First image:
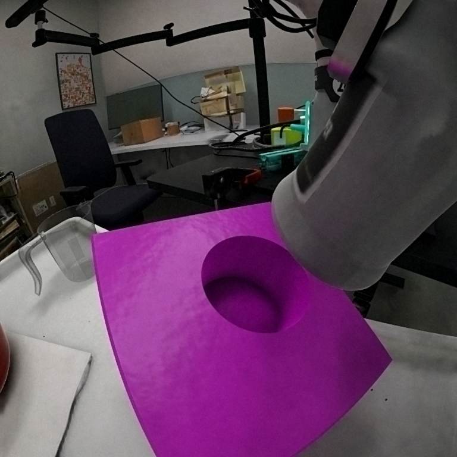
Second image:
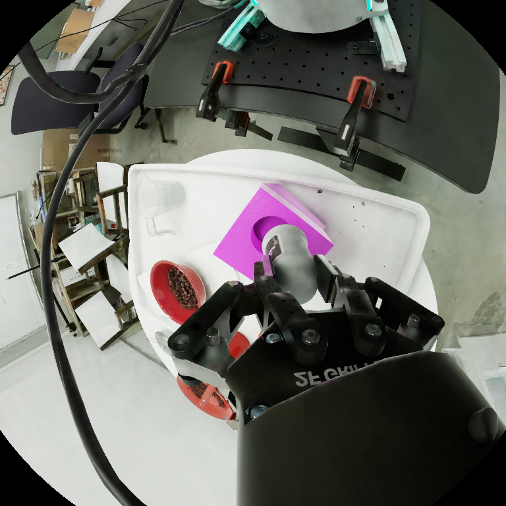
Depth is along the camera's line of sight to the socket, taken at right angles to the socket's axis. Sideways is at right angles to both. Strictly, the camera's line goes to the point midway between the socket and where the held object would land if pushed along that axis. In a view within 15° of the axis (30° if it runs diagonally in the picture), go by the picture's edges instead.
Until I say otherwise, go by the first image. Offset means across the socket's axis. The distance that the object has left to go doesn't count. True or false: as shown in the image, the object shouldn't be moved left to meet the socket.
False
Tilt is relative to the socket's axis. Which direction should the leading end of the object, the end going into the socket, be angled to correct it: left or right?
right
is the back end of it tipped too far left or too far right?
right
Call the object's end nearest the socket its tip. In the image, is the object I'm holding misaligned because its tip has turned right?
No
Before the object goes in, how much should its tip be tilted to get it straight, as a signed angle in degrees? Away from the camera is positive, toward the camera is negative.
-5°
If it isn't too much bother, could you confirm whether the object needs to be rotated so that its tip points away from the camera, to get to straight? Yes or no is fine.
No
